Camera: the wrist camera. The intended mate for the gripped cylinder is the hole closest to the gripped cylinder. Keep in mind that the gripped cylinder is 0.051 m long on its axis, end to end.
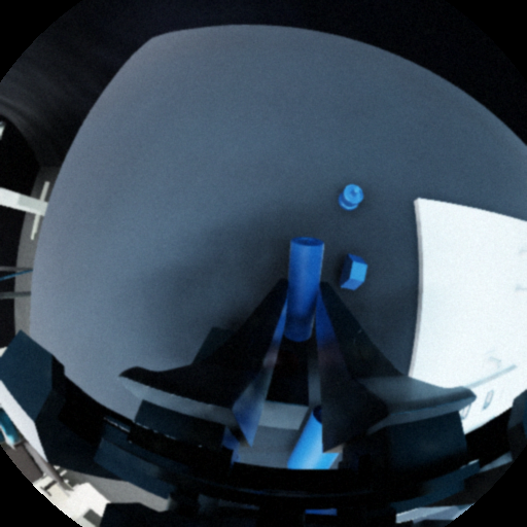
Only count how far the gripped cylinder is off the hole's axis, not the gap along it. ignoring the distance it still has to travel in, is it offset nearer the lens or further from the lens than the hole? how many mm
further from the lens, 5.0 mm

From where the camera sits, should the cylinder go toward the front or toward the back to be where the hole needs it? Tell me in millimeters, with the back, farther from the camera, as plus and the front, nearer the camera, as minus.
-5.0 mm

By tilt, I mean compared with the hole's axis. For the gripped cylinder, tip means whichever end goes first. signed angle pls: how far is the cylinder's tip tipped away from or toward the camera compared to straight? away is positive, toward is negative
+2°

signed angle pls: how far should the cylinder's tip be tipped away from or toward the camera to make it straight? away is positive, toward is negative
-2°

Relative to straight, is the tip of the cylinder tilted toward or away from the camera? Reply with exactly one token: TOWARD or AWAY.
AWAY

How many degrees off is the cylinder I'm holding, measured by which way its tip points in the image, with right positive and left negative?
4°

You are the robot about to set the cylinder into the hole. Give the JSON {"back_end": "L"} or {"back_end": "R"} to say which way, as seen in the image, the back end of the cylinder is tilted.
{"back_end": "L"}

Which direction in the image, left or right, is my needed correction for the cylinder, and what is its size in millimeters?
Left, 4.8 mm

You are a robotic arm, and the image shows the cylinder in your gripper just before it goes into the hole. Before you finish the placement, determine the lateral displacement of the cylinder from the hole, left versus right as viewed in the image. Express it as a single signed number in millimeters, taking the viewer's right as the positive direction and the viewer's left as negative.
+4.8 mm
